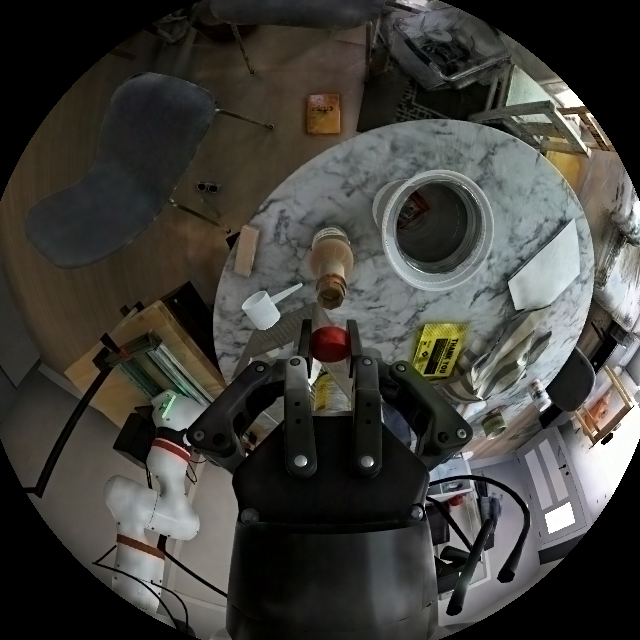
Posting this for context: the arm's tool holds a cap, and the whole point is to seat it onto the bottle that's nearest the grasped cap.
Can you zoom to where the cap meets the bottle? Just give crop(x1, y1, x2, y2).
crop(260, 240, 390, 370)
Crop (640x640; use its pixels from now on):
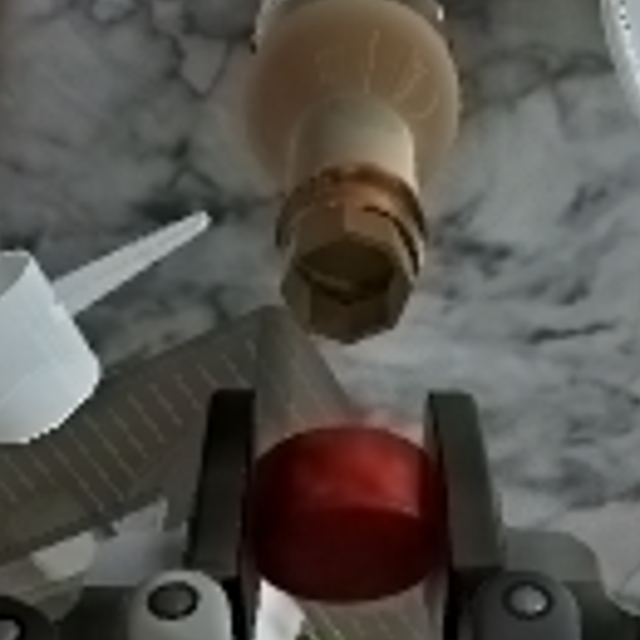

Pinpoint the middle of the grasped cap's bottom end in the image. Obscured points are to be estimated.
(342, 481)

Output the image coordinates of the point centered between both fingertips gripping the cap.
(341, 443)

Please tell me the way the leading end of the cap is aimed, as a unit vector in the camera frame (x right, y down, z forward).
[0.04, -0.75, 0.66]

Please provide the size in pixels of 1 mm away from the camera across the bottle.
5.5

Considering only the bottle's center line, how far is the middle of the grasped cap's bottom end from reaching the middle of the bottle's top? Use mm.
36.4 mm

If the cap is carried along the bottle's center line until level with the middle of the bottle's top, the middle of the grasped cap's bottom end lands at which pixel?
(344, 338)

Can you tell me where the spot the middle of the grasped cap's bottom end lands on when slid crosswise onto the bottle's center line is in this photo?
(344, 426)

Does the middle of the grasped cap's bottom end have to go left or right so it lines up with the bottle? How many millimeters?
Right, 0.2 mm

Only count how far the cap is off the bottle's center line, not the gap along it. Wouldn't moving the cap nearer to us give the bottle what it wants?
Yes

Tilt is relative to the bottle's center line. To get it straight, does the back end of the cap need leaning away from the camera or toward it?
Toward the camera
